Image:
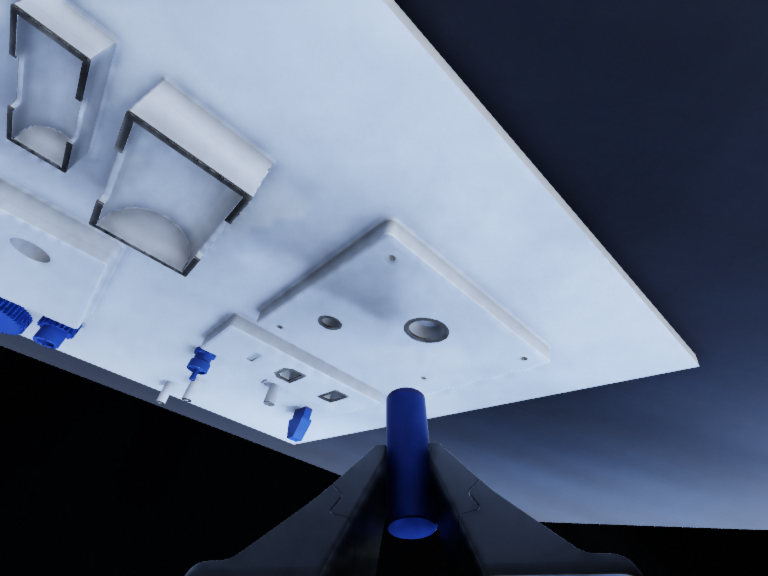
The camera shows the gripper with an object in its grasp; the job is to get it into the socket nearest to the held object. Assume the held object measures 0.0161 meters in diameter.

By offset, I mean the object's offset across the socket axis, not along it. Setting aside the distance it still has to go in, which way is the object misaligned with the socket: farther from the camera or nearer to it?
Nearer

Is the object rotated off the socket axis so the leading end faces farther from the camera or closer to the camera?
farther

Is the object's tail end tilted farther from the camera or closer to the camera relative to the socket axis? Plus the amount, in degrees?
closer, 17°

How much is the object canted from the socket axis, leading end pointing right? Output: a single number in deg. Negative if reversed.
-10

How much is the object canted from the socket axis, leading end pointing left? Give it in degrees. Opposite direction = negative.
+10
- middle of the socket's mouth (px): (426, 330)
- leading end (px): (405, 399)
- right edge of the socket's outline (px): (444, 333)
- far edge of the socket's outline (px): (424, 339)
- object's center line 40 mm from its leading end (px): (410, 498)
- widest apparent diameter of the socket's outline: 35 px
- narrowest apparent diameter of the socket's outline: 19 px
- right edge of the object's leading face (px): (424, 400)
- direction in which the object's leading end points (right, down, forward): [0.00, -0.58, 0.81]
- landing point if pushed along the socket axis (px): (416, 323)
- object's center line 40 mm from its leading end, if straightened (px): (389, 507)
